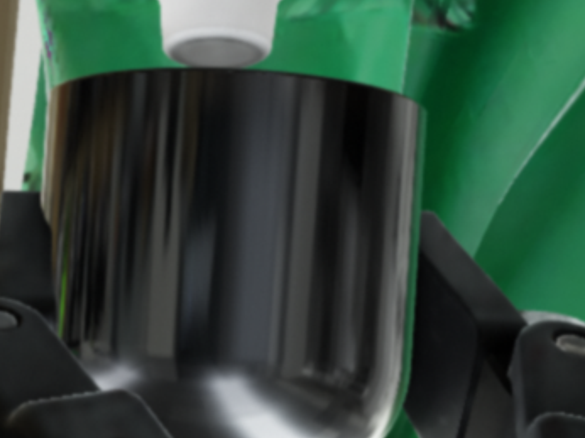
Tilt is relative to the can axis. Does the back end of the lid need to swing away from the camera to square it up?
No
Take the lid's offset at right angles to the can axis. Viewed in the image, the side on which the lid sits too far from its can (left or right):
Right
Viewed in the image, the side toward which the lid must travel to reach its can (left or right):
Left
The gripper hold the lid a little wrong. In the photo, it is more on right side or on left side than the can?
Right side
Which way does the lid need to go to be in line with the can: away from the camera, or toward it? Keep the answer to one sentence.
It needs to go toward the camera.
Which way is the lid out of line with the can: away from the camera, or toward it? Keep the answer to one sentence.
It is out of line away from the camera.
